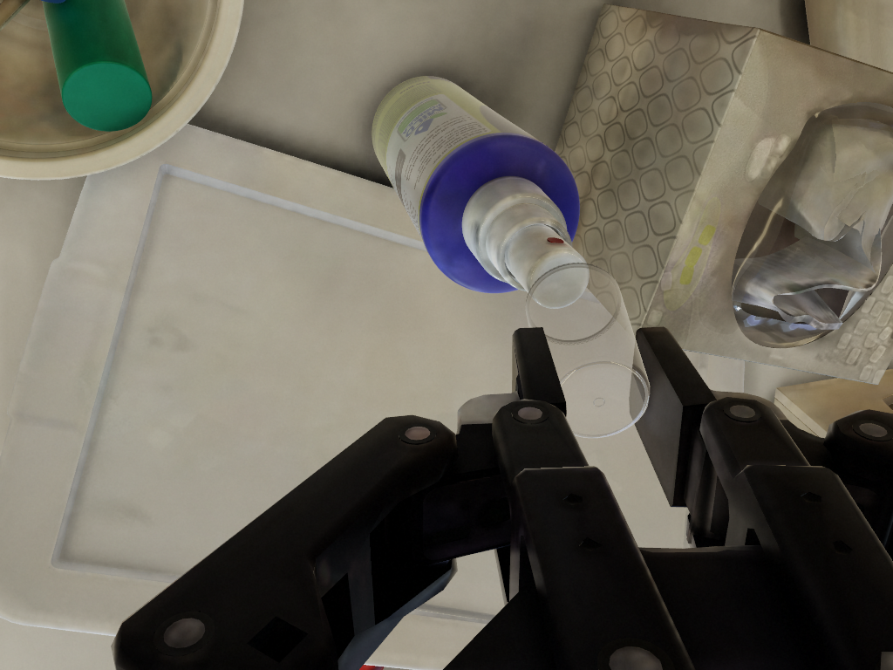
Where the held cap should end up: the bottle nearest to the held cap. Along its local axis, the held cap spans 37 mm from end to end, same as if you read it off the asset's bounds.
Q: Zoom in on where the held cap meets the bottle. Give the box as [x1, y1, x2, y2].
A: [440, 200, 700, 460]
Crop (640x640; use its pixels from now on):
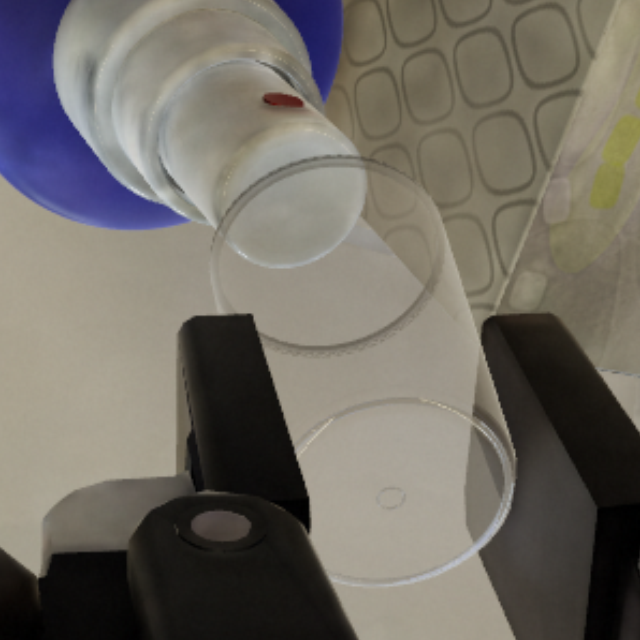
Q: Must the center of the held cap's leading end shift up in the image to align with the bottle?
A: yes
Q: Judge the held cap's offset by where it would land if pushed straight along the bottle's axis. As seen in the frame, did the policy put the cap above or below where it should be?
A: Below
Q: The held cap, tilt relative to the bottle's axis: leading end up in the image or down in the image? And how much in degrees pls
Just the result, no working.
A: up, 9 deg
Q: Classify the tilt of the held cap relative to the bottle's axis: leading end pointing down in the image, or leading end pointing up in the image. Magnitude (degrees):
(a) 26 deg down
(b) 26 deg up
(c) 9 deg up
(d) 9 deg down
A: c
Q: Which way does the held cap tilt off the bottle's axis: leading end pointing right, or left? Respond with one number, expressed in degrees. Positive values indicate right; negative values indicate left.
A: +11
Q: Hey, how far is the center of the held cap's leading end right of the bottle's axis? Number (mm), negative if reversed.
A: +0.7
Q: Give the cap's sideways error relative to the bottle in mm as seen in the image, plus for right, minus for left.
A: +0.7 mm
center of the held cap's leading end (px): [326, 257]
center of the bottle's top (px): [294, 198]
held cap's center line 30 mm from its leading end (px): [377, 446]
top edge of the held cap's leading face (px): [338, 154]
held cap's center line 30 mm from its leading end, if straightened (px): [449, 395]
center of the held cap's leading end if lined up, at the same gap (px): [322, 229]
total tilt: 14 deg
